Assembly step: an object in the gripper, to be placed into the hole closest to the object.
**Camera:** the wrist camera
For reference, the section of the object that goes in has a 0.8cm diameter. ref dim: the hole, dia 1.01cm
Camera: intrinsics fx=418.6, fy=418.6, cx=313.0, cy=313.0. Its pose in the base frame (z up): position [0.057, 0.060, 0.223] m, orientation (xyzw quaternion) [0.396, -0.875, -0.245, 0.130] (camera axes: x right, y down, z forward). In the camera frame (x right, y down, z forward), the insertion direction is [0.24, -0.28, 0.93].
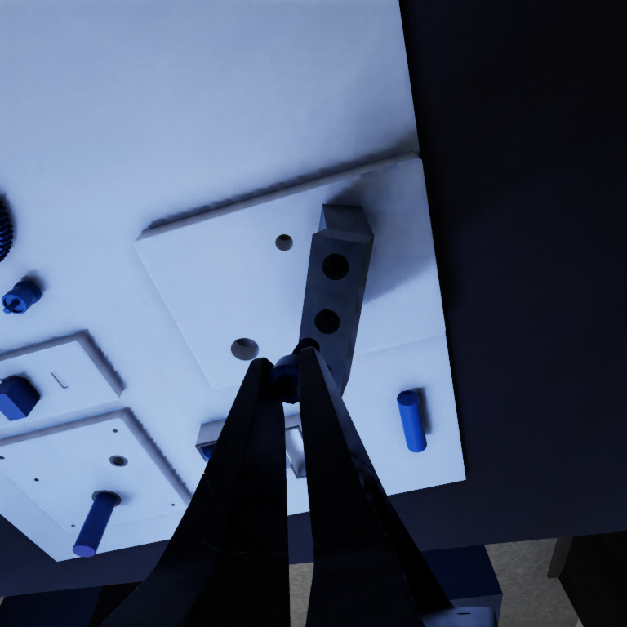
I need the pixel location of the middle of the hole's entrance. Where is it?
(327, 321)
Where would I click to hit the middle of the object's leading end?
(308, 347)
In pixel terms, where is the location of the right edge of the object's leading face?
(320, 348)
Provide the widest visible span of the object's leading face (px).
23
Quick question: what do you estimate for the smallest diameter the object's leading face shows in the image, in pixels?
21
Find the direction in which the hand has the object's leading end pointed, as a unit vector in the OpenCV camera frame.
[0.20, -0.30, 0.93]
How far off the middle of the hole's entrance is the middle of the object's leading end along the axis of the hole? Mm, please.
19.4 mm
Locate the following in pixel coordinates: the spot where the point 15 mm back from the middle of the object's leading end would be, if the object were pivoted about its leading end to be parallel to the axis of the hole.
(296, 364)
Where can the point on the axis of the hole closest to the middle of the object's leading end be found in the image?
(315, 338)
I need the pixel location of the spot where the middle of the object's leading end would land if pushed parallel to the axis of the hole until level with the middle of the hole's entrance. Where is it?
(321, 330)
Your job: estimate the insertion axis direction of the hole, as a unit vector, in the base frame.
[-0.37, -0.04, -0.93]
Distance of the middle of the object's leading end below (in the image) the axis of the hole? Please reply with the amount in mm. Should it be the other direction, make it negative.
3.6
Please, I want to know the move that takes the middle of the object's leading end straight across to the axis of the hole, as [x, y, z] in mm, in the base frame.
[1.3, -4.0, -0.3]
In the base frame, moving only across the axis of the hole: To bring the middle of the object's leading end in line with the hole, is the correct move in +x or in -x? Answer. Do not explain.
+x
